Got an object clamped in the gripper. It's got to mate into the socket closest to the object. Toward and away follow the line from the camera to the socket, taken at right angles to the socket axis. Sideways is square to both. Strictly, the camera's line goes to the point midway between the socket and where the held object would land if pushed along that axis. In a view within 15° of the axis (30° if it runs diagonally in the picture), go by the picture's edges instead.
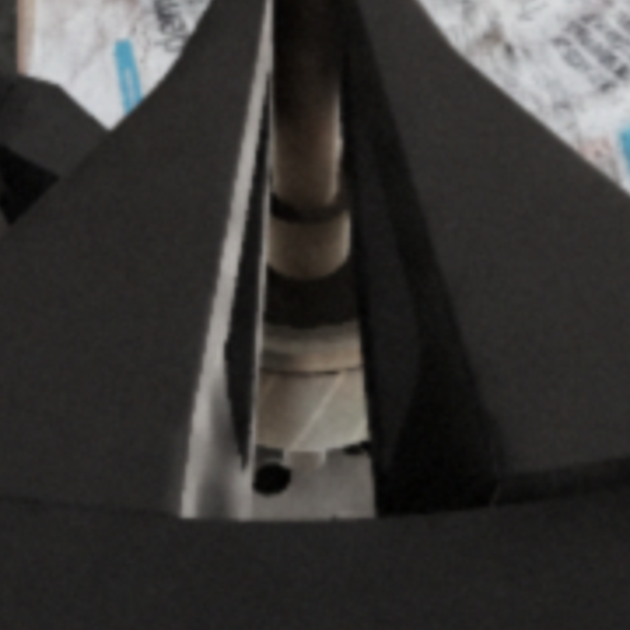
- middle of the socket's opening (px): [269, 476]
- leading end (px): [304, 455]
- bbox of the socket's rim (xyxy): [248, 458, 290, 495]
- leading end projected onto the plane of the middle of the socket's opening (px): [308, 460]
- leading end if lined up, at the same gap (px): [264, 472]
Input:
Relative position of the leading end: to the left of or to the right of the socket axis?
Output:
right
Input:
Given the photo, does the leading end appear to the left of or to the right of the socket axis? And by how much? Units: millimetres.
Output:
7.9 mm right
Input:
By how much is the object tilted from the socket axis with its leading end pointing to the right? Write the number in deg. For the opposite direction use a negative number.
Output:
-16
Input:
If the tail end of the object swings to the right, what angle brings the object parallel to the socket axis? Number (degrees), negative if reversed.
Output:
-16
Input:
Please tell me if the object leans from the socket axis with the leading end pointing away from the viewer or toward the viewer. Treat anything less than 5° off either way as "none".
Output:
toward
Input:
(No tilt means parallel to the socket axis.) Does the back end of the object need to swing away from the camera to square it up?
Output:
No
